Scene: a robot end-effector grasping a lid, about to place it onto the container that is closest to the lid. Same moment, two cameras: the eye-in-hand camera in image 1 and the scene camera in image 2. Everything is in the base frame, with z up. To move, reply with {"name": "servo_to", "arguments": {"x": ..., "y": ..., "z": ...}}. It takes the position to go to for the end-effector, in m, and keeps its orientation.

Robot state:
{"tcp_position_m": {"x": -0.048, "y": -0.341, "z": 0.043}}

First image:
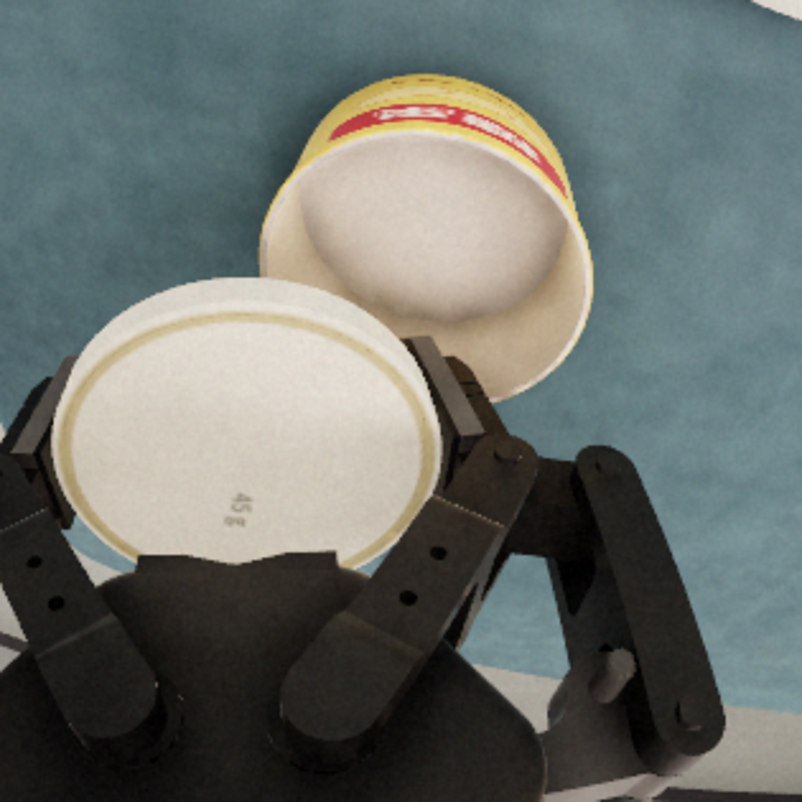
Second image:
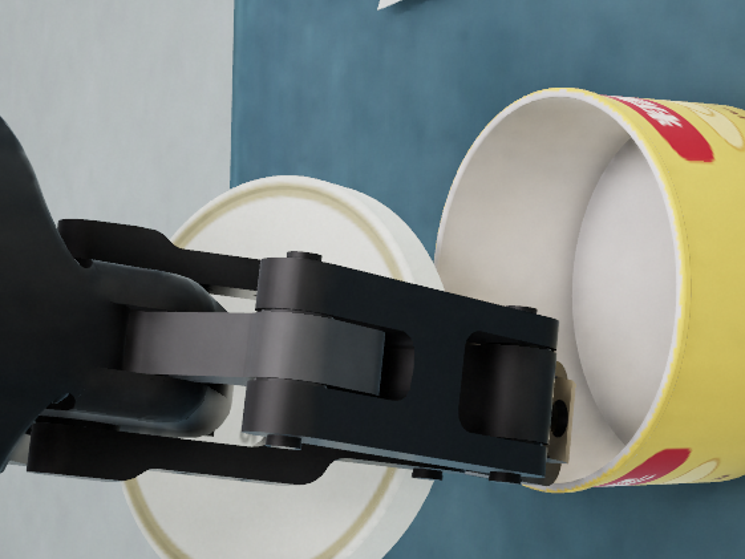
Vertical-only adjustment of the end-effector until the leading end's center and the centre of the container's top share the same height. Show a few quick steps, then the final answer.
Now at {"x": -0.048, "y": -0.341, "z": 0.043}
Move by {"x": 0.000, "y": 0.000, "z": -0.035}
x: -0.048 + 0.000 = -0.048
y: -0.341 + 0.000 = -0.341
z: 0.043 - 0.035 = 0.008
Final answer: {"name": "servo_to", "arguments": {"x": -0.048, "y": -0.341, "z": 0.008}}
